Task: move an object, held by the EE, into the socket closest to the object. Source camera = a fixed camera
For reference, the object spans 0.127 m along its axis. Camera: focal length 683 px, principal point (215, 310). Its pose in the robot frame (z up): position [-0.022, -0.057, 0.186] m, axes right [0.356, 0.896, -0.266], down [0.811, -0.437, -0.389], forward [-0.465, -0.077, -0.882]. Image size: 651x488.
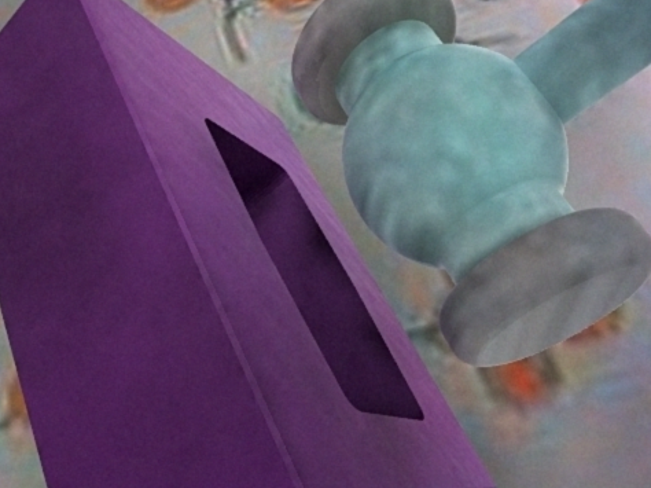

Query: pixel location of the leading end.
(365, 221)
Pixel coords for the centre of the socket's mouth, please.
(311, 264)
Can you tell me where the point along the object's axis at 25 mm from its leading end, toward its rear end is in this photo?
(479, 137)
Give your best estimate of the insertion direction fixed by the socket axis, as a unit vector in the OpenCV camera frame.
[-0.71, 0.56, 0.43]
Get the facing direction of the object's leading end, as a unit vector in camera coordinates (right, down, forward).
[-0.73, 0.55, 0.42]
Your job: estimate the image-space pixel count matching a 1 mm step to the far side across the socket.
1.4
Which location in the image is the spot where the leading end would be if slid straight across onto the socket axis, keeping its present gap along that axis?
(370, 219)
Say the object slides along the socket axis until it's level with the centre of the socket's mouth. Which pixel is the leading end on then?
(306, 266)
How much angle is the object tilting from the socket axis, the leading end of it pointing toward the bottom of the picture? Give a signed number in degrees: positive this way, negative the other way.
-1
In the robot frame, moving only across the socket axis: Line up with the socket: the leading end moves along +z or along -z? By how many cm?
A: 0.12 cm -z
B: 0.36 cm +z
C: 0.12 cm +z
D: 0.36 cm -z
D
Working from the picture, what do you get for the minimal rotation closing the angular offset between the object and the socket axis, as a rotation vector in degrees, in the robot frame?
[1, 0, 0]
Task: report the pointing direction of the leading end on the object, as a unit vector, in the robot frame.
[-0.01, -0.92, -0.39]
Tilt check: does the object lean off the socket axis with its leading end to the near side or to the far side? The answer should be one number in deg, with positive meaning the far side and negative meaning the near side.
-1
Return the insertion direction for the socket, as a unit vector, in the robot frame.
[0.00, -0.92, -0.40]
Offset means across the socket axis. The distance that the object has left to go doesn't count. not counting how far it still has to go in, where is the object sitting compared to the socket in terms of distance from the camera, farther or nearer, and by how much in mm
nearer, 4.3 mm
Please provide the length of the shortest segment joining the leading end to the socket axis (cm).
0.44
